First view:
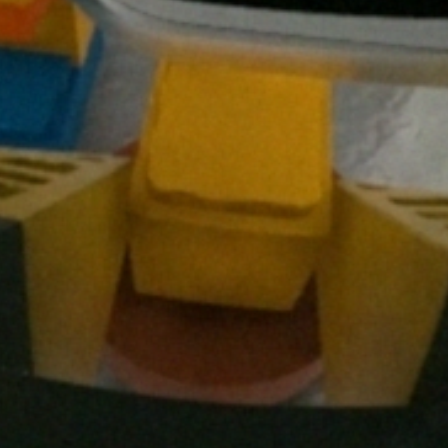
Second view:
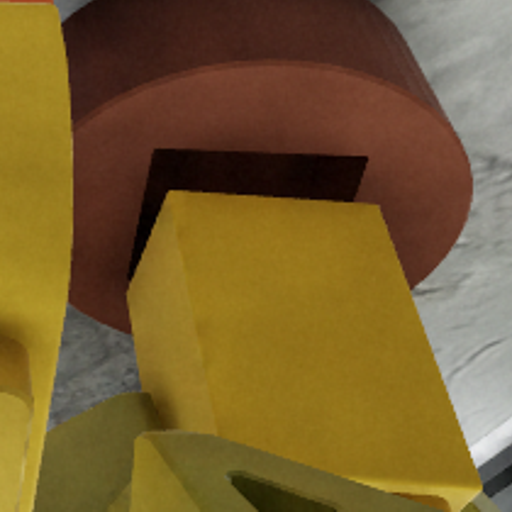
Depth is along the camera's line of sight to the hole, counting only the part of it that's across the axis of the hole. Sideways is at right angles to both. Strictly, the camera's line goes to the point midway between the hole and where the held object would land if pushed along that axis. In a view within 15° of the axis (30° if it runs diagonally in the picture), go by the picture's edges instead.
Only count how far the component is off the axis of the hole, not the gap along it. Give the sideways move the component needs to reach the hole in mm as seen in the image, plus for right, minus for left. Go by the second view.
+0.8 mm

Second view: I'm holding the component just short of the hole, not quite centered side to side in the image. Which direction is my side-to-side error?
Leftward.

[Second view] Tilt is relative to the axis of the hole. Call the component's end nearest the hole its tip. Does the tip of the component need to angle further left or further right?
Further left

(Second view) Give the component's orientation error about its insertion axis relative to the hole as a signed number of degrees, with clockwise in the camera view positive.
3°

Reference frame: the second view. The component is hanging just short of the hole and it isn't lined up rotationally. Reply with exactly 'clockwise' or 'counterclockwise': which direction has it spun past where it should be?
clockwise

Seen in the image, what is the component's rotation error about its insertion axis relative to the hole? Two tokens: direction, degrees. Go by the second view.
clockwise 3

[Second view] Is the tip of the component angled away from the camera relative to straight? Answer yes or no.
no

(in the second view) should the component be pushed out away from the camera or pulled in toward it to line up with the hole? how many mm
pulled in toward the camera, 1.8 mm
